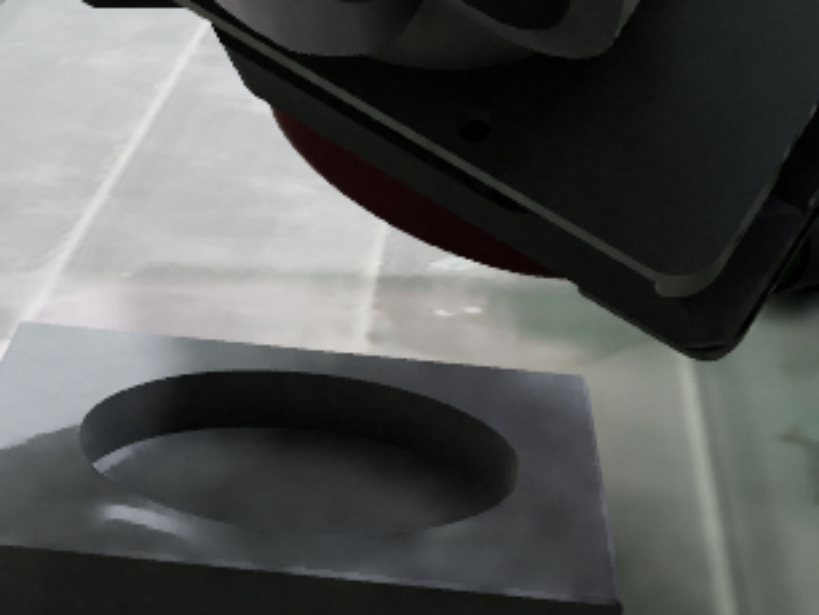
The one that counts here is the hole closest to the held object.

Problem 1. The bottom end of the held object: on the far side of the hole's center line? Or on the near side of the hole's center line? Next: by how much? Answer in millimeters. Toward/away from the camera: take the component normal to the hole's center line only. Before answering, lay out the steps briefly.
Lower end at (460, 156), hole at (299, 446)
Gap along the axis ≈ 40.8 mm
Pushed straight in, it lands at (432, 399)
Its miss has a component of 59.3 px to the far side
Scale that way ≈ 2.22 px/mm
Offset = 59.3 / 2.22 = 26.7 mm
=> 26.7 mm to the far side

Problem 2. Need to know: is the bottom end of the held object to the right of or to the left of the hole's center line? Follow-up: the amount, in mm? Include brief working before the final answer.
Lower end at (460, 156), hole at (299, 446)
Gap along the axis ≈ 40.8 mm
Pushed straight in, it lands at (432, 399)
Its miss has a component of 127.4 px right
Scale that way ≈ 6.35 px/mm
Offset = 127.4 / 6.35 = 20.1 mm
=> 20.1 mm right

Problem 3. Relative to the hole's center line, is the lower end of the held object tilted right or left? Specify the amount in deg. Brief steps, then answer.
Lower end at (460, 156)
10 mm back along its center line: (485, 102)
If it were straight, that would be at (467, 93)
The difference has a component of 18.9 px right
At about 6.48 px/mm, that's 18.9 / 6.48 = 2.9 mm
Its tail end leans asin(2.9 / 10) = 17° that way, so its lower end points left
=> 17° left

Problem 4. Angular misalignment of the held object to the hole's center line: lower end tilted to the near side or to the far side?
Far side

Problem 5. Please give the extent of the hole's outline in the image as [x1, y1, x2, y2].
[79, 370, 520, 535]

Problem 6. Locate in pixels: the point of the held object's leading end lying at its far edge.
(477, 70)

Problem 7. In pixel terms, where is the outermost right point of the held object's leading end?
(652, 229)

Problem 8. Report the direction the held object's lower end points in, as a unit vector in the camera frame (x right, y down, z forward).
[-0.35, 0.76, 0.55]
